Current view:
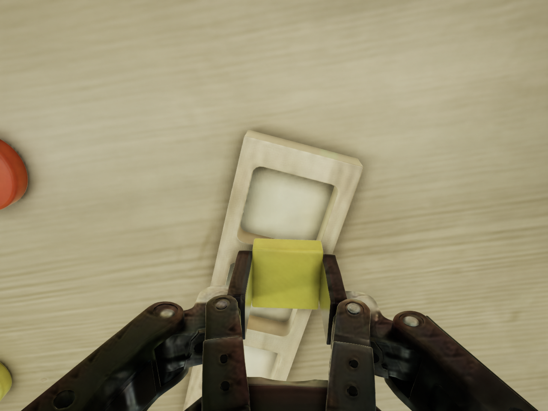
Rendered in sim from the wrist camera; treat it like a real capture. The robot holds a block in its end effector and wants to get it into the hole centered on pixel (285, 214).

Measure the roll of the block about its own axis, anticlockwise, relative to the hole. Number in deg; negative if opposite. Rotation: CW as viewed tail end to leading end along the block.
+13
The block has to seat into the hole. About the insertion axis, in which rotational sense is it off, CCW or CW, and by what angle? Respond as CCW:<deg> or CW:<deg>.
CCW:13
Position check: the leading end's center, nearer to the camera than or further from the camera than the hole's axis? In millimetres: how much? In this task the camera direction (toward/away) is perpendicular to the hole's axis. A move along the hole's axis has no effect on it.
Further, 27 mm
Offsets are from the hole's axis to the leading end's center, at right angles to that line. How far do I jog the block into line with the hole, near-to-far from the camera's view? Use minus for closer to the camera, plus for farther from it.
-27 mm
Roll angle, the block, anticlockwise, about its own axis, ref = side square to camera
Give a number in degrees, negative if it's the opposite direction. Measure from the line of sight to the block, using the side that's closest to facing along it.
-3
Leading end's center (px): (286, 267)
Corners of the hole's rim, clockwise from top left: (253, 164), (340, 186), (314, 260), (235, 240)
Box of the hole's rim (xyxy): [235, 164, 340, 260]
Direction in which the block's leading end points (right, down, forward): [0.02, -0.38, 0.92]
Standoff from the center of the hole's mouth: 3 mm
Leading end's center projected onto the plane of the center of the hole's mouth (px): (286, 264)
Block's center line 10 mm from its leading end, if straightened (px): (286, 279)
